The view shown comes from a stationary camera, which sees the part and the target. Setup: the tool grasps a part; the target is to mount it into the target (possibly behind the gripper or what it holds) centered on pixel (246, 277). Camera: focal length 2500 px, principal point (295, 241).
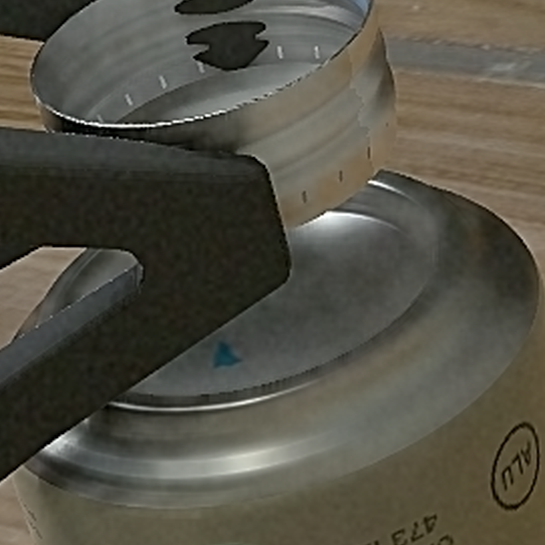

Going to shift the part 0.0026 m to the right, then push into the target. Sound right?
Not yet. That move goes the wrong way. Move the part 0.0026 m to the left. Then guide it straight in.
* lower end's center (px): (238, 164)
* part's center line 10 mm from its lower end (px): (216, 88)
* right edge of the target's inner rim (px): (432, 223)
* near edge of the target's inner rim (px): (275, 377)
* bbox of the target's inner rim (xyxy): [62, 176, 435, 390]
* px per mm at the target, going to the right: 8.6
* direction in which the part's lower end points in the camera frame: [0.23, 0.83, 0.51]
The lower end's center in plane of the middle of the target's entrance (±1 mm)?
no
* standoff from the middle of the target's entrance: 0.0149 m
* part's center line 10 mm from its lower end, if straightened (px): (215, 87)
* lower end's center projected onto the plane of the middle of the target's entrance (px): (269, 274)
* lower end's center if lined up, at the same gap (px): (214, 167)
